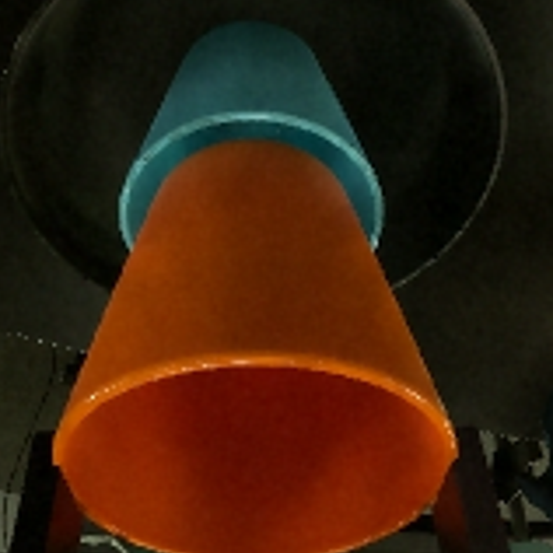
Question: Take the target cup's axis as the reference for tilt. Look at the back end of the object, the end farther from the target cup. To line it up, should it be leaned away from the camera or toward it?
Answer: Away
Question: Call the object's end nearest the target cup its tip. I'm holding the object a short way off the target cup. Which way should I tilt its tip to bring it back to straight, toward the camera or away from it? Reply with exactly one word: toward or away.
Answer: toward
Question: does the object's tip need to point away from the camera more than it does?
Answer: no
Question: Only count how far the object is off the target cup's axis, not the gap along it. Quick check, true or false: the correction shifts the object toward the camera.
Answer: False
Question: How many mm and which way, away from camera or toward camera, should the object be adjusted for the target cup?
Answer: 7.6 mm away from the camera.
